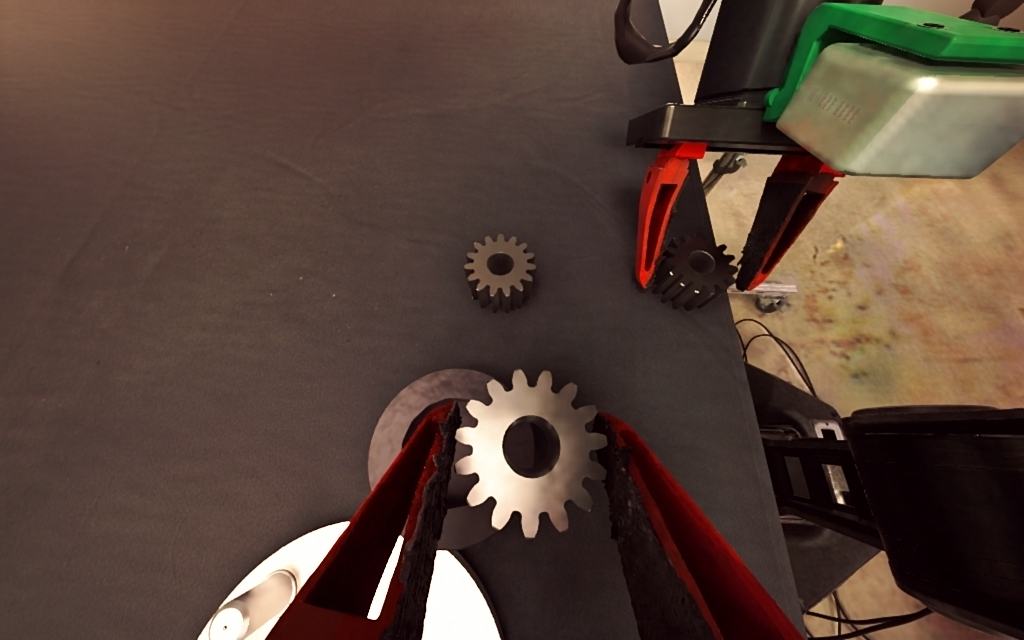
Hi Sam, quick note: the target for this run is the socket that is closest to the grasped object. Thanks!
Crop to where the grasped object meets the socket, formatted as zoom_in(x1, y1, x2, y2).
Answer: zoom_in(250, 180, 640, 570)
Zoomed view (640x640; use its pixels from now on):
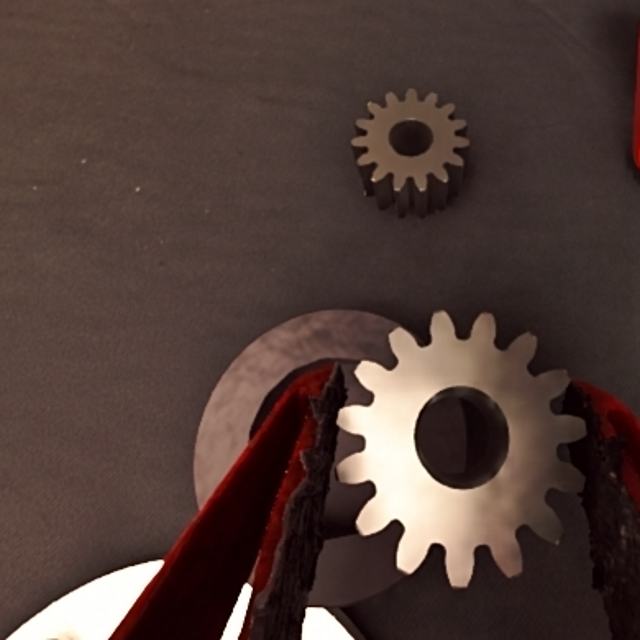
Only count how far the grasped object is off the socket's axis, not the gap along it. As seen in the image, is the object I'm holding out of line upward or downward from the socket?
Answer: upward
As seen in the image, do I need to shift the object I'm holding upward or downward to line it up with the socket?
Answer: downward
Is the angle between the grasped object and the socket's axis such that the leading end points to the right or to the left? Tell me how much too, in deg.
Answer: 0°
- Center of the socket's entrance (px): (331, 443)
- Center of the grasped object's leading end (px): (452, 433)
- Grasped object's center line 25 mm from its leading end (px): (461, 436)
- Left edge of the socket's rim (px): (247, 443)
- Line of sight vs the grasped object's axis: 3°
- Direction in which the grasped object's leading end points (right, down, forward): [-0.01, 0.37, 0.93]
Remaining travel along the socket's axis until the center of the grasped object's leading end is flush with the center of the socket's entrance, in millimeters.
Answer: Unclear when looking along the axis: roughly 23 to 38 mm. A look from the side would settle it.
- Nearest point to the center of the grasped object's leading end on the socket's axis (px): (309, 447)
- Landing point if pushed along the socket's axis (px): (447, 432)
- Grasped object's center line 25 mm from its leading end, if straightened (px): (460, 436)
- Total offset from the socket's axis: 30 mm
